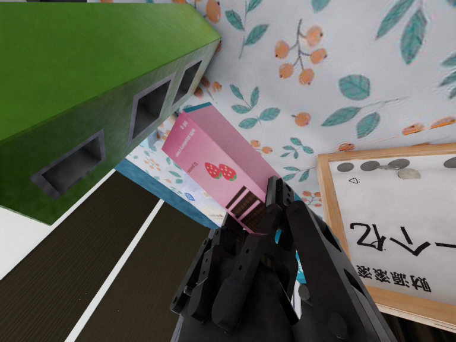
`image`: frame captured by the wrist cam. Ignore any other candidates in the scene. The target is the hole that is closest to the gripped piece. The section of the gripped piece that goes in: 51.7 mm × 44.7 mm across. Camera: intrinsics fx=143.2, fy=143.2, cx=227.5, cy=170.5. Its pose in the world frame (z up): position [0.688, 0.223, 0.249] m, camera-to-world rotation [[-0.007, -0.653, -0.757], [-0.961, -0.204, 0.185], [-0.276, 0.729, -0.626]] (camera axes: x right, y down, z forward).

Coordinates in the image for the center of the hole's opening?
(150, 110)
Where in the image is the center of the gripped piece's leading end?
(184, 124)
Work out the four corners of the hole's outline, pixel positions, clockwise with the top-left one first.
(138, 99), (171, 78), (158, 117), (131, 140)
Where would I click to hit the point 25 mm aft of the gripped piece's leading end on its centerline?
(203, 143)
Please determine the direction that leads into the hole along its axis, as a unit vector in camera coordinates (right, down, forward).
[-0.77, -0.55, -0.30]
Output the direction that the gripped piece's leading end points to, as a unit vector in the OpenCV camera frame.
[-0.70, -0.70, -0.11]
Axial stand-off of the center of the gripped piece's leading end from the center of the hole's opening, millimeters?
32 mm
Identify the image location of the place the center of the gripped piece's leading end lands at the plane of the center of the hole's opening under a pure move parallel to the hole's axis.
(154, 101)
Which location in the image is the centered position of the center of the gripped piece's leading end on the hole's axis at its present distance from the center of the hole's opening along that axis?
(180, 132)
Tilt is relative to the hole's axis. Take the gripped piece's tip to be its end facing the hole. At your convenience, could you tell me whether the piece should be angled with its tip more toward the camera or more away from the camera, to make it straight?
Toward
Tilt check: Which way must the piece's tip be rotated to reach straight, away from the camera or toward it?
The tip must be rotated 12° toward the camera.
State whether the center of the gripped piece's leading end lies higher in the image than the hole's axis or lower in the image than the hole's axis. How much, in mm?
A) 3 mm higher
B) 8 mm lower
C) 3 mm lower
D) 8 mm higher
D
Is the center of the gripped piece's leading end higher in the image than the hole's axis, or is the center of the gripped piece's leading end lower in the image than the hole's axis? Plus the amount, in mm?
higher, 8 mm
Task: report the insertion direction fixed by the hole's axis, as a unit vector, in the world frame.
[0.60, 0.80, 0.00]
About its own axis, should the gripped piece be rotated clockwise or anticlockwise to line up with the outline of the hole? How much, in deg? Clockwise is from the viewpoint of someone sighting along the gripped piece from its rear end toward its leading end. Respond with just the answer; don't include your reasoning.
anticlockwise, 8°
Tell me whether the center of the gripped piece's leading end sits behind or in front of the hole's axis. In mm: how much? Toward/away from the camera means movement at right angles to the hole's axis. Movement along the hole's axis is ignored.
Unclear from this view: probably between 14 mm in front and 2 mm in front. I'd look again from closer, or from another side.
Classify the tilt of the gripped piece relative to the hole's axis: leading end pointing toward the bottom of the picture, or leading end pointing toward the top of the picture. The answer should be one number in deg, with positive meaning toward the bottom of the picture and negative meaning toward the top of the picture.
-9
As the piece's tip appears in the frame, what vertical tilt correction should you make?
Tip tilted down
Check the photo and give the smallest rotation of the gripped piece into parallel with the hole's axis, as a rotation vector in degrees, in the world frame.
[12, -9, -2]
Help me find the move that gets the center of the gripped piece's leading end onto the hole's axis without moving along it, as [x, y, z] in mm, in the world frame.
[-7.6, 5.6, 2.6]
